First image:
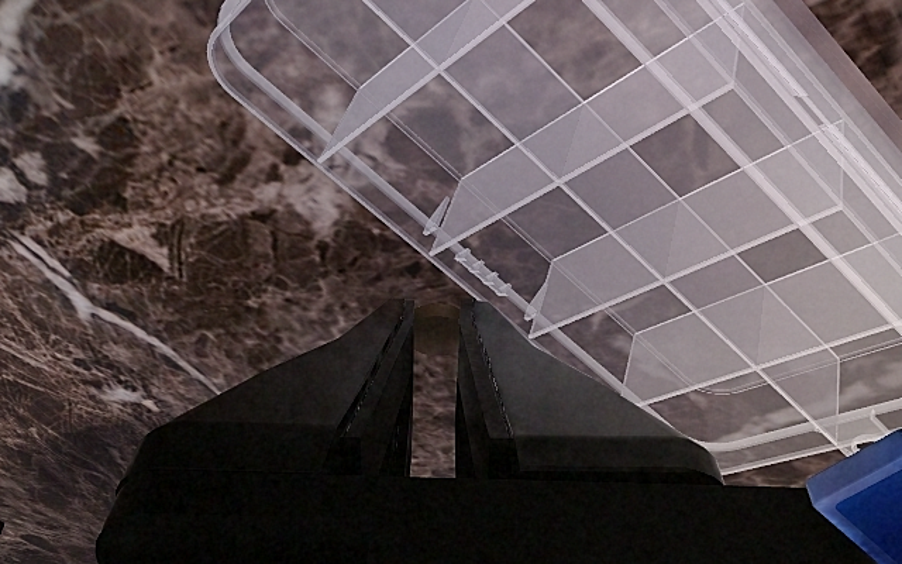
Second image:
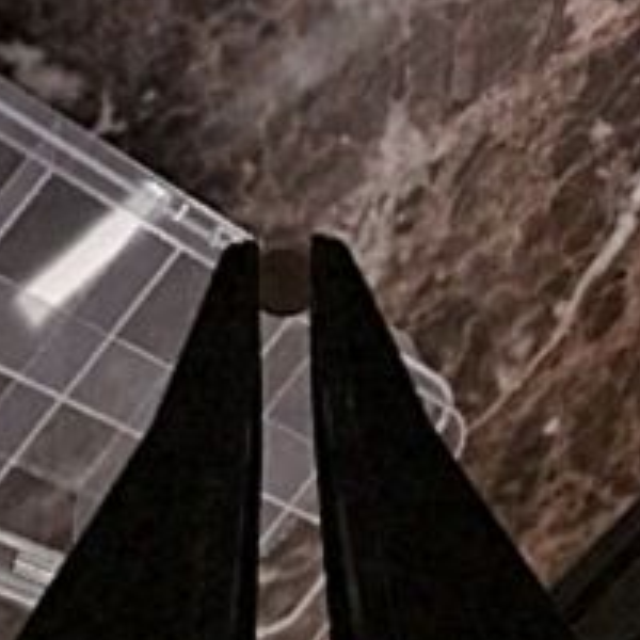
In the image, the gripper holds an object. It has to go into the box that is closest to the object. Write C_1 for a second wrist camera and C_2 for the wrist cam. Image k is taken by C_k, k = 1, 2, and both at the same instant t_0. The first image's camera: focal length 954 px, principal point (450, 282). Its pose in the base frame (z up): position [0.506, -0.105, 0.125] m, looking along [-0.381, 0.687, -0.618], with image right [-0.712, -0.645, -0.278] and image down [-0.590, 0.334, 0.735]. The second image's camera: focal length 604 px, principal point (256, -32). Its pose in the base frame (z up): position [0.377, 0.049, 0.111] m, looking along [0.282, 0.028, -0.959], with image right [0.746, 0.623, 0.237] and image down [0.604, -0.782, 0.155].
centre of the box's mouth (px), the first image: (542, 268)
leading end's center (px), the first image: (438, 316)
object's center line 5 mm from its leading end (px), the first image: (437, 339)
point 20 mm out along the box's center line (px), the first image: (513, 363)
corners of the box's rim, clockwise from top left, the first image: (432, 256), (558, 185), (660, 281), (528, 336)
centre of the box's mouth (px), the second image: (182, 354)
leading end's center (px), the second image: (283, 266)
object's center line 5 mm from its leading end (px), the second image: (283, 286)
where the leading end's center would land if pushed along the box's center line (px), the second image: (277, 254)
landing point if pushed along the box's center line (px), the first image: (443, 303)

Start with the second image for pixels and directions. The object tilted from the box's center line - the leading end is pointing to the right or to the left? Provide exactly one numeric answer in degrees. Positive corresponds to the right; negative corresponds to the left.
15

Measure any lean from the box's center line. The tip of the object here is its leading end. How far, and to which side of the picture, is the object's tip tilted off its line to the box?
15° to the right

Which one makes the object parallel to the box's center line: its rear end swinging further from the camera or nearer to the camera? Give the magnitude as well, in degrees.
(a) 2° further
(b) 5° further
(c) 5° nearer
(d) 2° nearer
b

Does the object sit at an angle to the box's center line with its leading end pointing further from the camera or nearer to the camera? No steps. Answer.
further

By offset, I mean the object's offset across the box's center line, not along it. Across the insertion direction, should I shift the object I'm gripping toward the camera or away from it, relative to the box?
I should shift it away from the camera.

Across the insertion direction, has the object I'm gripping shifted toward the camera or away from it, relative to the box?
It has shifted toward the camera.
